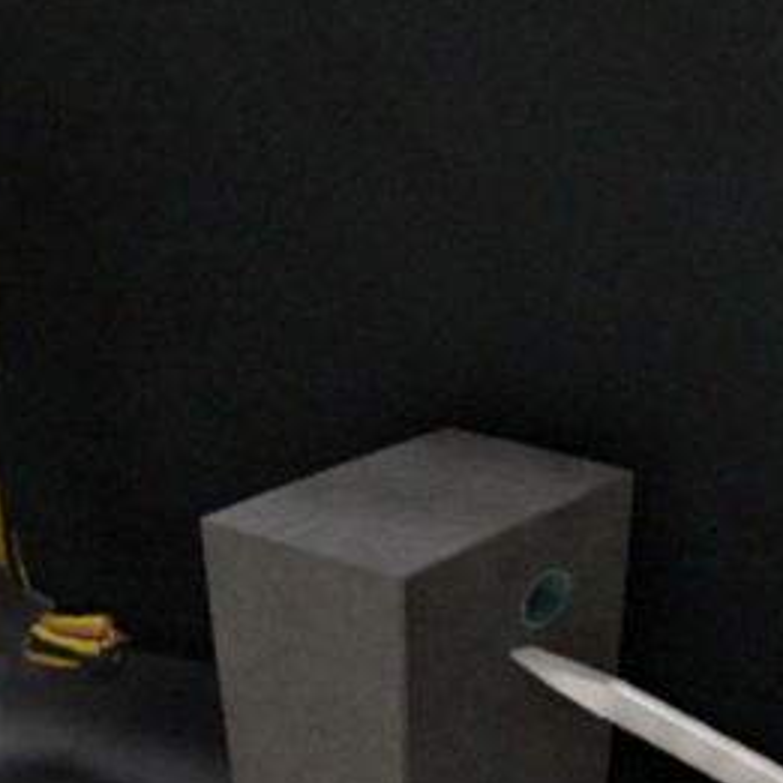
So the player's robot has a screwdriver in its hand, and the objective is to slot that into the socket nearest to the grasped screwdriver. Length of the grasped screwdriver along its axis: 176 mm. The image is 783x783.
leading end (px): (521,651)
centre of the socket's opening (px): (546,598)
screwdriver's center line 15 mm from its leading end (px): (621,703)
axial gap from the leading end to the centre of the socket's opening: 1 mm
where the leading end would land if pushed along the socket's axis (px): (518,650)
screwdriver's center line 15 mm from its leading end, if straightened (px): (622,688)
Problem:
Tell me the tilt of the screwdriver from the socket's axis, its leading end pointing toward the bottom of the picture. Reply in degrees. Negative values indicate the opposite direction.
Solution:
-7.0
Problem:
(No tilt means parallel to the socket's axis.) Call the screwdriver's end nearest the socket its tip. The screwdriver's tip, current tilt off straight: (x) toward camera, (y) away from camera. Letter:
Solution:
x
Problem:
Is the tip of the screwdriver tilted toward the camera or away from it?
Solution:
toward
